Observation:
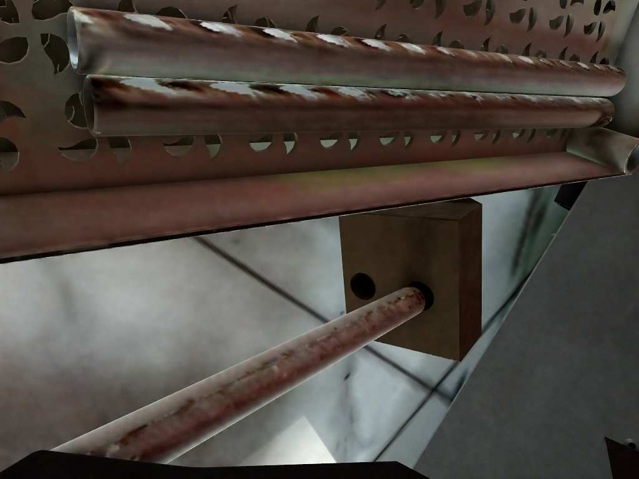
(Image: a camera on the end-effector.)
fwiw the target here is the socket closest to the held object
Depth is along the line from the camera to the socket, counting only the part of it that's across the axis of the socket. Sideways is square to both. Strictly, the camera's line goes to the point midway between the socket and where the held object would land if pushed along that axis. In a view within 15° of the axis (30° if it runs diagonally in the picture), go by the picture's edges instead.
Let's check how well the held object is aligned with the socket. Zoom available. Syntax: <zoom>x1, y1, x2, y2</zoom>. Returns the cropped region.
<zoom>350, 250, 470, 370</zoom>
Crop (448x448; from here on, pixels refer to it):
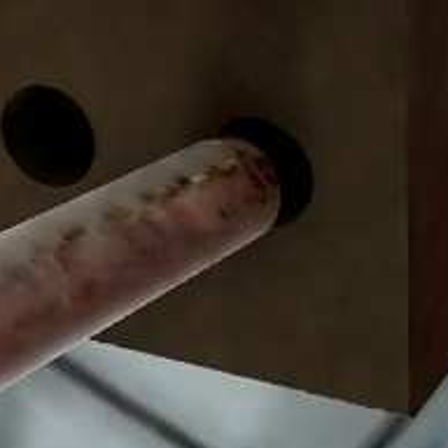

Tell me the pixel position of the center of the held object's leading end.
(230, 188)

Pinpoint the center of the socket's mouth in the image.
(257, 172)

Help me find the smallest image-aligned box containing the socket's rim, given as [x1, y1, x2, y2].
[204, 117, 312, 227]

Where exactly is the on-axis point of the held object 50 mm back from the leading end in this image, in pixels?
(53, 281)

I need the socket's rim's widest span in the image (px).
120 px

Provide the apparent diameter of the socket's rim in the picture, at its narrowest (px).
97 px

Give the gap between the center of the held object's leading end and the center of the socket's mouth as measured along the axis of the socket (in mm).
2.6 mm

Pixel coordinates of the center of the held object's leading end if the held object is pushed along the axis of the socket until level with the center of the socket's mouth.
(238, 181)

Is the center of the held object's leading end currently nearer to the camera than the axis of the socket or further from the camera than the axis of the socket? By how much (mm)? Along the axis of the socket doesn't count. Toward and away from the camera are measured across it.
further, 3.3 mm

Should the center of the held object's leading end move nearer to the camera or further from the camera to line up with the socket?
nearer

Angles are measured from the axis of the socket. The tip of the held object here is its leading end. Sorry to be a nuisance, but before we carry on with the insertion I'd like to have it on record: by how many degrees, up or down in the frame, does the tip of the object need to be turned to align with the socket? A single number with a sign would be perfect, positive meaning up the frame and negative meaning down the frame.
+6°

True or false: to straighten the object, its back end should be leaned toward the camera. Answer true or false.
false

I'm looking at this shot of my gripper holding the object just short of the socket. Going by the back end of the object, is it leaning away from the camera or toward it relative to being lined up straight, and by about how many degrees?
Toward the camera, 8°
